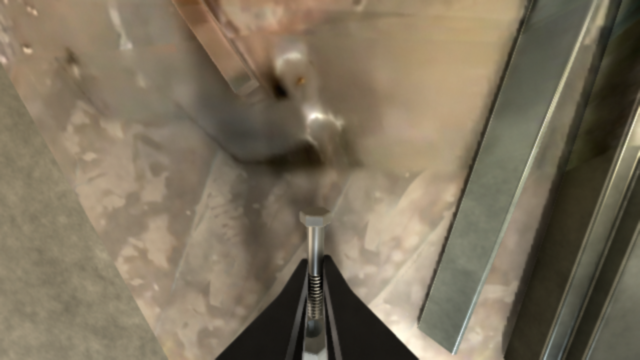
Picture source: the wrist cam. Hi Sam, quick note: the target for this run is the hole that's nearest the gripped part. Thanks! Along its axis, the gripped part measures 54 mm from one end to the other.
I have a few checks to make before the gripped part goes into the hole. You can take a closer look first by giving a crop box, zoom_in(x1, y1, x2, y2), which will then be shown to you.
zoom_in(270, 250, 380, 360)
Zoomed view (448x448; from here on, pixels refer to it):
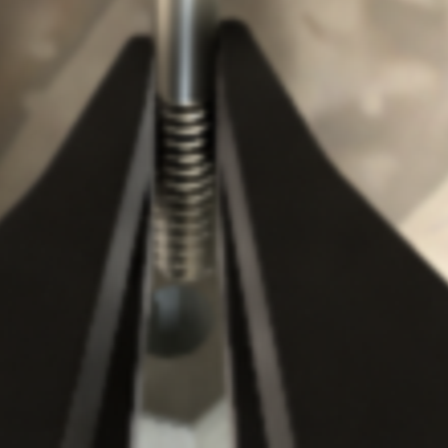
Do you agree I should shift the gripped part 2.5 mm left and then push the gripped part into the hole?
Not yet. Swing the gripped part's tail end 5° left, pivoting on its leading end. Then make that move, and slide it straight in.
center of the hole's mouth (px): [172, 320]
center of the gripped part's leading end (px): [185, 259]
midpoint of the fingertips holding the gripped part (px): [185, 69]
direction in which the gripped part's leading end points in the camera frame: [0.00, 0.98, 0.19]
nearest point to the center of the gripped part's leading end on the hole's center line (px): [166, 262]
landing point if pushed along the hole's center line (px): [191, 317]
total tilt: 5°
